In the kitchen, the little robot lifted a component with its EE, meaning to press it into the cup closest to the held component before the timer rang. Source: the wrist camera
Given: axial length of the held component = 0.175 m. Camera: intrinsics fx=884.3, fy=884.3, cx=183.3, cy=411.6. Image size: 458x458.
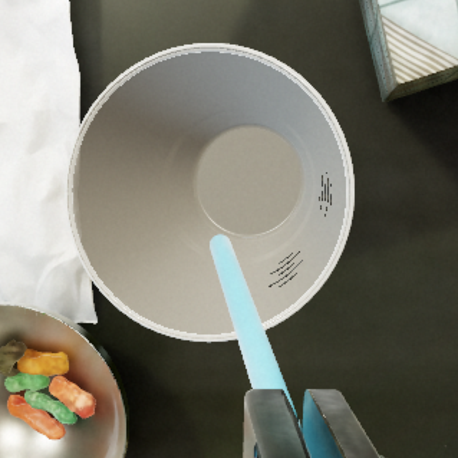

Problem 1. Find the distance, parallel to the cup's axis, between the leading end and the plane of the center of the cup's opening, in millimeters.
Hard to tell from nearly end-on: probably 0 to 20 mm. A side view would help.

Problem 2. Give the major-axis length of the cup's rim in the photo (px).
286 px

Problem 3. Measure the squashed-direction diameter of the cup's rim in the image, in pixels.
276 px

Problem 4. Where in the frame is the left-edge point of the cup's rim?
(69, 198)

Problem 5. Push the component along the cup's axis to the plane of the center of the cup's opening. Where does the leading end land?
(221, 243)

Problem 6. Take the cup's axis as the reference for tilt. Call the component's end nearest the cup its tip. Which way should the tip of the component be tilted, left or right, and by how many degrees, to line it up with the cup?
Right, 12 degrees

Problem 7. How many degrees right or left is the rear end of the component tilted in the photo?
12° right.

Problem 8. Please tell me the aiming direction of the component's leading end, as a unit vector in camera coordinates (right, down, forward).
[-0.06, -0.45, 0.89]

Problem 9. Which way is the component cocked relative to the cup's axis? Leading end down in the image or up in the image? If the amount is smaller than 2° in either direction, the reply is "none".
Up

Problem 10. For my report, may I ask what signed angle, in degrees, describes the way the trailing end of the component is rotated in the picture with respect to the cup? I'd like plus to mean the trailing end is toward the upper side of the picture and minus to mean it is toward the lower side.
-11°

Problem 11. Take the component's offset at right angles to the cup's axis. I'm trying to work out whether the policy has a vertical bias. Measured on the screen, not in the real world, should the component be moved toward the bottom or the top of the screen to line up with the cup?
Top

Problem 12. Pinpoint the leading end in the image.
(219, 244)

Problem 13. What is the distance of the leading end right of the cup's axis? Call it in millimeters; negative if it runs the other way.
5.4

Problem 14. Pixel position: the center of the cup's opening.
(205, 199)
